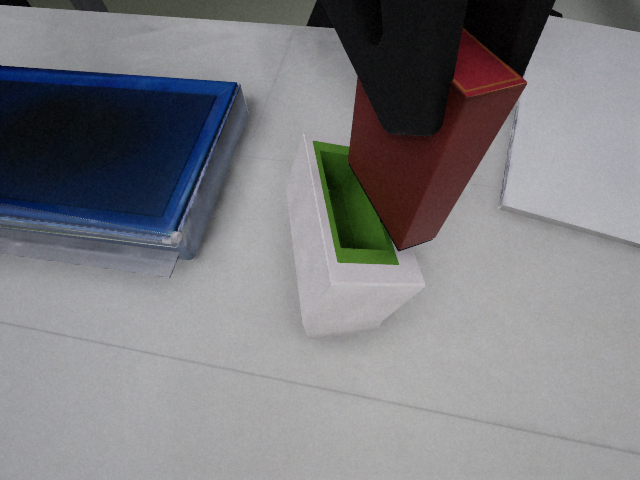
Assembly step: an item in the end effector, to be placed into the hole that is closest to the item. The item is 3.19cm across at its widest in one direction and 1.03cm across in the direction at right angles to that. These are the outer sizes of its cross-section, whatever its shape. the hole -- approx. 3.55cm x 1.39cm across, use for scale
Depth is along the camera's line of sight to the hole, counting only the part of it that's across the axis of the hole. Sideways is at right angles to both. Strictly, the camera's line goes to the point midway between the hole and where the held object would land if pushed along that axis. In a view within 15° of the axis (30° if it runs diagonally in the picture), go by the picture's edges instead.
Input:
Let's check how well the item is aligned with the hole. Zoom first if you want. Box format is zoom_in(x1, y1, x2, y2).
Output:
zoom_in(270, 80, 490, 300)
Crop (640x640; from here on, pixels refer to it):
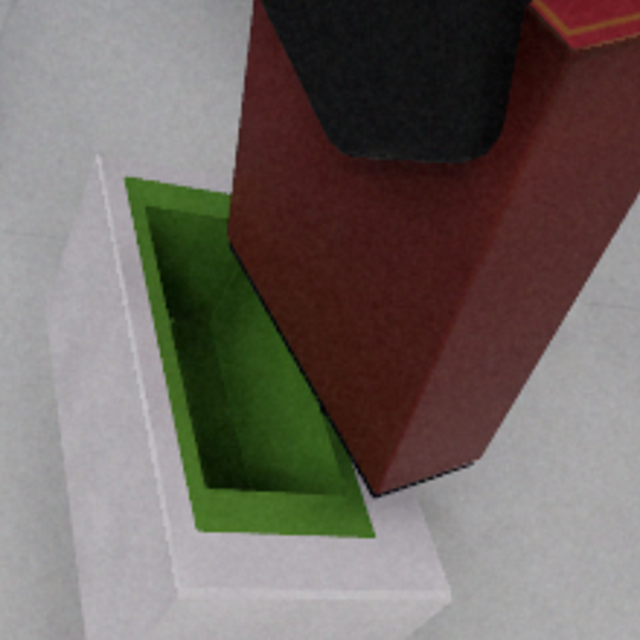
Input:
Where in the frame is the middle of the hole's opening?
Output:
(237, 339)
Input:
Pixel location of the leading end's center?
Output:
(341, 347)
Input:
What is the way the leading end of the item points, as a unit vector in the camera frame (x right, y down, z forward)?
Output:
[-0.01, 0.52, 0.86]
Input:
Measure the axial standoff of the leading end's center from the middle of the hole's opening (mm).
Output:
4.7 mm
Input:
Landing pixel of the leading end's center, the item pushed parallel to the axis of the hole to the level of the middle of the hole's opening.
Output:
(318, 379)
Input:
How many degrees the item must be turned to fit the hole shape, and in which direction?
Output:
12° clockwise
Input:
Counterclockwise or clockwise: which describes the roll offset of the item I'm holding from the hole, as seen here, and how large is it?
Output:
Counterclockwise, 12°.
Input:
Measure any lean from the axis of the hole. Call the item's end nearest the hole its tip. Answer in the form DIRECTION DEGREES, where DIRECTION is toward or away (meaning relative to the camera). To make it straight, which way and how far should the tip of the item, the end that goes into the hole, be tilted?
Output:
toward 13
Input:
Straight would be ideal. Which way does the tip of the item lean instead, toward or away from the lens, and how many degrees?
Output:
Away from the lens, 13°
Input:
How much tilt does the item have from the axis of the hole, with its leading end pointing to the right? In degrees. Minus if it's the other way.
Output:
+13
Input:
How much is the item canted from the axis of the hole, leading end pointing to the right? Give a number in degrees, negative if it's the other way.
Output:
+13
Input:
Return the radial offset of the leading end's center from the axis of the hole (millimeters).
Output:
8.9 mm
